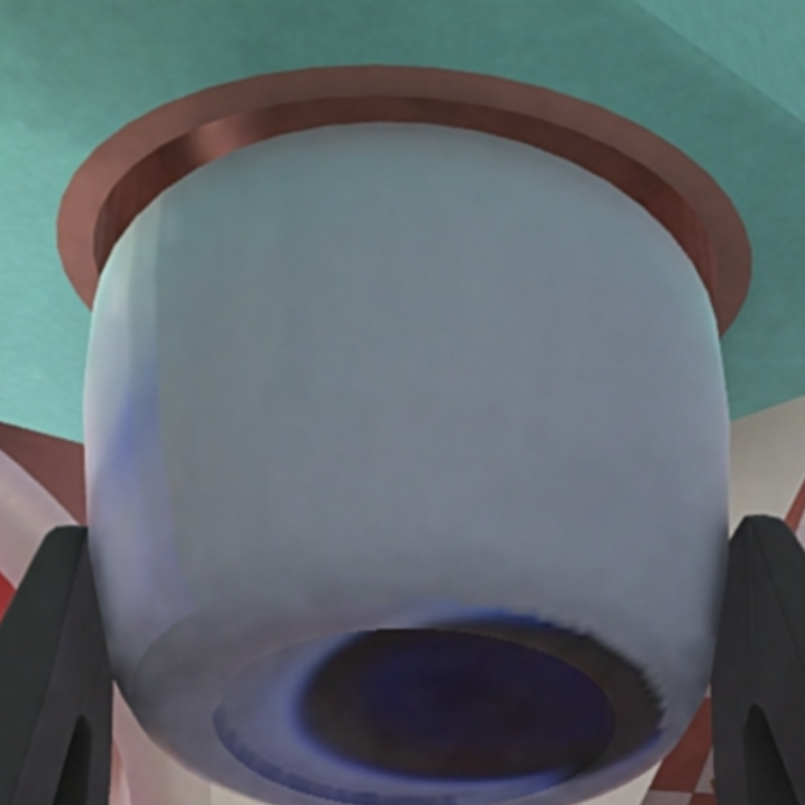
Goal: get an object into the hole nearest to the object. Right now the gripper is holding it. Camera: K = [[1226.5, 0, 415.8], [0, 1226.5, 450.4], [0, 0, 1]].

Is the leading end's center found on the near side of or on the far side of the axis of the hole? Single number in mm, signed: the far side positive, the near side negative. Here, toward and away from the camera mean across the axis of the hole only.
-0.7
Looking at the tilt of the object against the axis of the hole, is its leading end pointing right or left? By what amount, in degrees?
left, 1°
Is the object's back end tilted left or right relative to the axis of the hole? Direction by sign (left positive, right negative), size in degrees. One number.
-1
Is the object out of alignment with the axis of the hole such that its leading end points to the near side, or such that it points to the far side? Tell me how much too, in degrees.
far side, 16°
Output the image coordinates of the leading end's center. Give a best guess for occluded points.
[407, 386]
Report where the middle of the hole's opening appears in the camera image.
[406, 308]
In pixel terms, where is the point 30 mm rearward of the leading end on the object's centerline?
[412, 646]
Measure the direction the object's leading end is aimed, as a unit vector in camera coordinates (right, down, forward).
[-0.02, -0.79, 0.61]
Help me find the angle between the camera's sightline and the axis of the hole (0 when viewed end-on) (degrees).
62°
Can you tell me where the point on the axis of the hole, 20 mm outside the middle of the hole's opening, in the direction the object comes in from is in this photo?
[404, 485]
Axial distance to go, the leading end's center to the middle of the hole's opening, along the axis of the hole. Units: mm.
9.4 mm
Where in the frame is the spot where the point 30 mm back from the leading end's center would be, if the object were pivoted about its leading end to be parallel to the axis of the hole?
[404, 678]
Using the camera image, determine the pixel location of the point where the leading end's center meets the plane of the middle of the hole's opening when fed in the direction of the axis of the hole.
[408, 305]
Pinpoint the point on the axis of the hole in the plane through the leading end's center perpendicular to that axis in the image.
[405, 389]
